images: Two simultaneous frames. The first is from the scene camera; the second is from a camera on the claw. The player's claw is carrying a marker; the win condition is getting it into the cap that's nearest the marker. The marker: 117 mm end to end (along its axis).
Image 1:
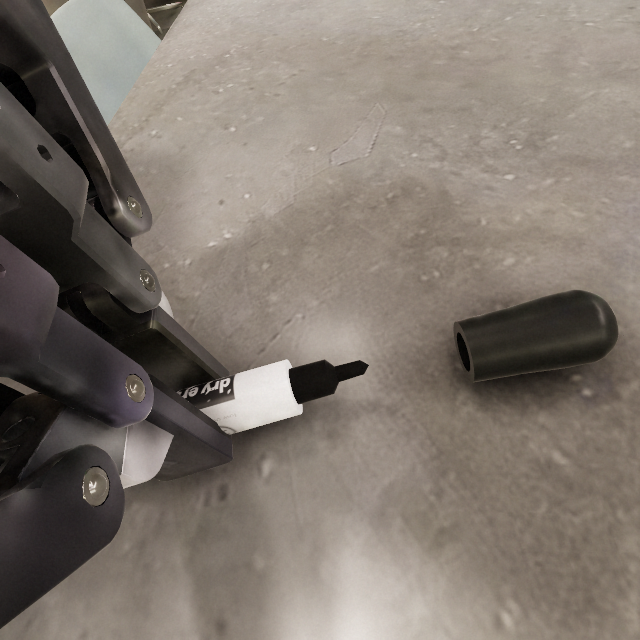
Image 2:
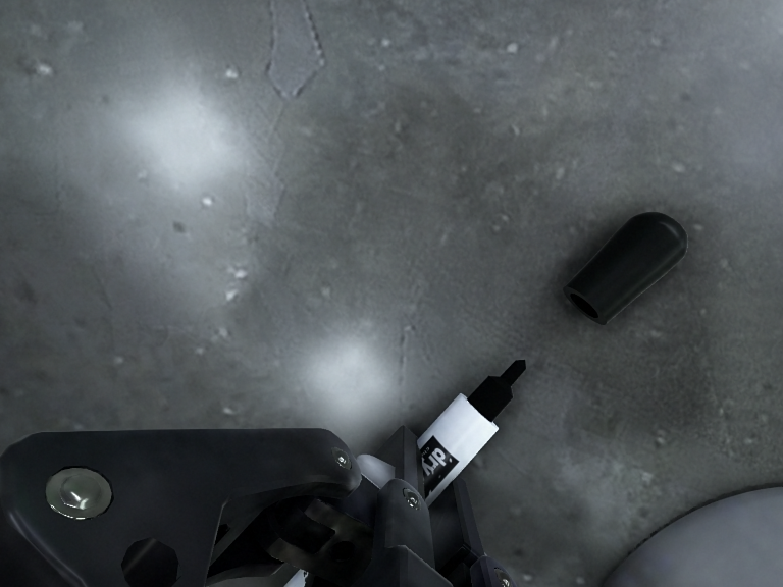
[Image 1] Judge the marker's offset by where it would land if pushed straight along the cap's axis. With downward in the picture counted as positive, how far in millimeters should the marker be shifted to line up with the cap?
+1.9 mm
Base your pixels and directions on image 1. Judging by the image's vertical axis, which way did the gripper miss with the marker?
Up
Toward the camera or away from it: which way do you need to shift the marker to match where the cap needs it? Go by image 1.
Away
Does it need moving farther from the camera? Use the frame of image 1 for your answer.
Yes.
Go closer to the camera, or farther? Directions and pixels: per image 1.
Farther.
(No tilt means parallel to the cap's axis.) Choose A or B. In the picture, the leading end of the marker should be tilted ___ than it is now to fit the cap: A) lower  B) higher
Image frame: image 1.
A
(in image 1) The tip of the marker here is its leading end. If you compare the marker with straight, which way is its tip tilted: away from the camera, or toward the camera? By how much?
Away from the camera, 3 degrees
